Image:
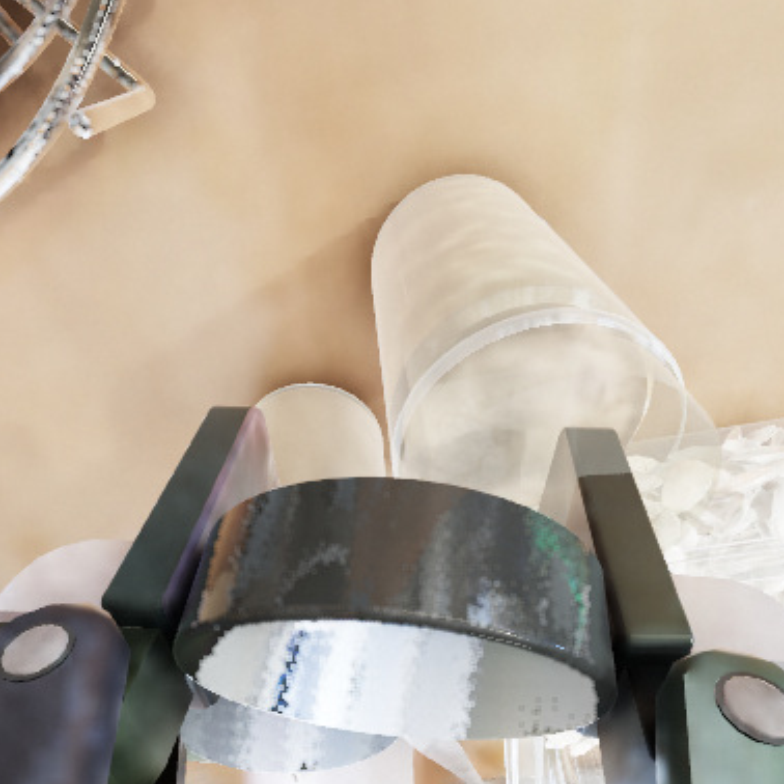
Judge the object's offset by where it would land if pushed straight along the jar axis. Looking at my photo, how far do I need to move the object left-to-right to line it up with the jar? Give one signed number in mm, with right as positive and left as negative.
+21.3 mm

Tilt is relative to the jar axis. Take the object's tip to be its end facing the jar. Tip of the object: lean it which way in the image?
Left

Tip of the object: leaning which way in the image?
Right

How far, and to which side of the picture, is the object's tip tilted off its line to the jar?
13° to the right

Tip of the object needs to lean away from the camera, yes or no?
Yes

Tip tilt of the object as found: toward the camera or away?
As found, the tip is tilted 11° toward the camera.
